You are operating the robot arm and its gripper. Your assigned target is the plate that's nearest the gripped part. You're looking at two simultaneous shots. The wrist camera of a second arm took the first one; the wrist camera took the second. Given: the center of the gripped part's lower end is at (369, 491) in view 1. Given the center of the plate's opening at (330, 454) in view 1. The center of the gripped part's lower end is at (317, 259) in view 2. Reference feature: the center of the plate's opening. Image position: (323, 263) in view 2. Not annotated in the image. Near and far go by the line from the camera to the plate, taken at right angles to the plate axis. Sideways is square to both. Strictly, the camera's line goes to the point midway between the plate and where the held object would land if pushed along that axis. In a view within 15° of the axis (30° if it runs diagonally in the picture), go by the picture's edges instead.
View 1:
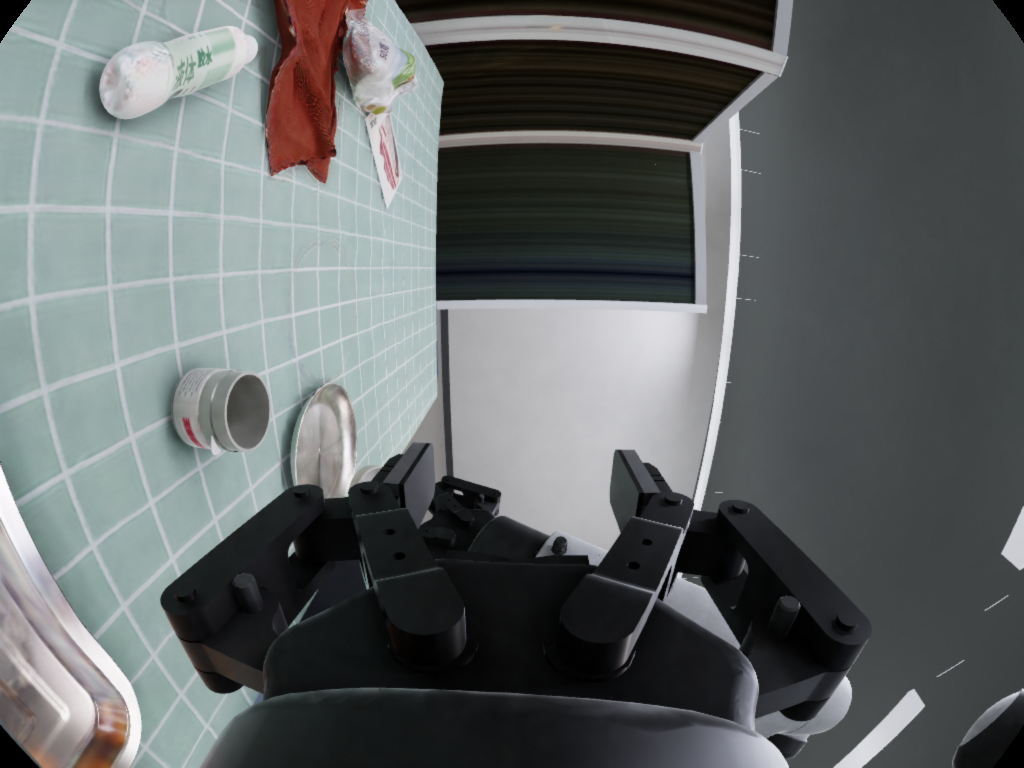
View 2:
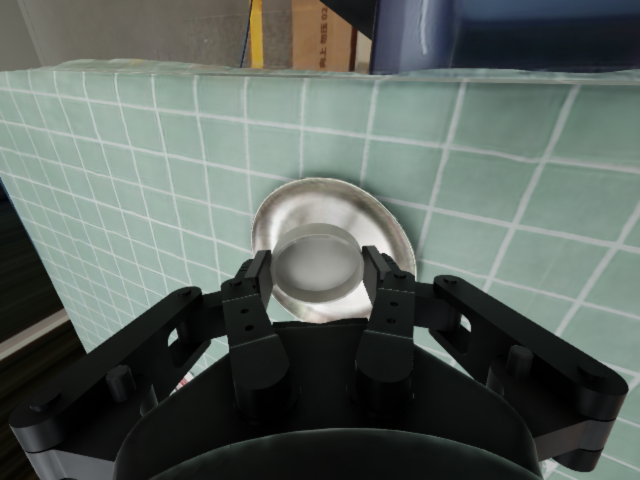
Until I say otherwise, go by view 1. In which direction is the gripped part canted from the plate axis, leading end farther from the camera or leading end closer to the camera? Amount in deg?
28 deg farther

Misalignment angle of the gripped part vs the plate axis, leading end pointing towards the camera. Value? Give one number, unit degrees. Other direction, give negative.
-28

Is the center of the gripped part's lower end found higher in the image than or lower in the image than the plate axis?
Lower

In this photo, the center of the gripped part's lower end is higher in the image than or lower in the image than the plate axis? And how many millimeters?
33 mm lower
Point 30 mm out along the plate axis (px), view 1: (357, 456)
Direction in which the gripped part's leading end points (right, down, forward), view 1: [-0.86, -0.01, 0.51]
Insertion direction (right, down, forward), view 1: [-1.00, -0.03, 0.04]
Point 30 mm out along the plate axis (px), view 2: (306, 283)
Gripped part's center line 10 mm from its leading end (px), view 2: (317, 271)
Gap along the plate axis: 43 mm
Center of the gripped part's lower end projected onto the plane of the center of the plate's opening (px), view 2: (341, 232)
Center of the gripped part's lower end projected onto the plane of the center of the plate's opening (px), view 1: (329, 487)
